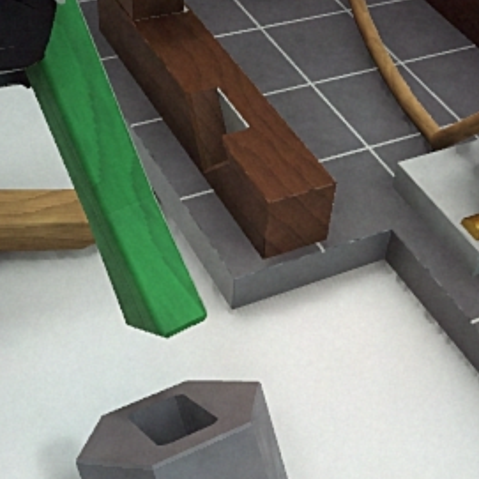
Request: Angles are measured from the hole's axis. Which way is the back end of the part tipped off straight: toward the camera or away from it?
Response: The back end is tipped away from the camera.
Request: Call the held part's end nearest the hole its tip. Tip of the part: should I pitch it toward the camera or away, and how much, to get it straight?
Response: Away, 2°
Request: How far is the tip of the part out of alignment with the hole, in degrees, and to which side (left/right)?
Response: 5 degrees, right
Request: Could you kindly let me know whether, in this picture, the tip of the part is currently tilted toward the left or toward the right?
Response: The tip is tilted toward the right.
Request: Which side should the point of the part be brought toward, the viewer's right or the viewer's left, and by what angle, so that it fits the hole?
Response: The viewer's left, 5°
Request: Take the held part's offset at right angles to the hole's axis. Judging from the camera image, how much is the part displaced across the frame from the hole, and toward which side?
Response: 3.8 mm toward the right
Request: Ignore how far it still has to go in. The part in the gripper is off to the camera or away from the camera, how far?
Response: To the camera, 4.4 mm.
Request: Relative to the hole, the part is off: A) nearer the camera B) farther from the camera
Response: A
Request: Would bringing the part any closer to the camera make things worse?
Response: Yes
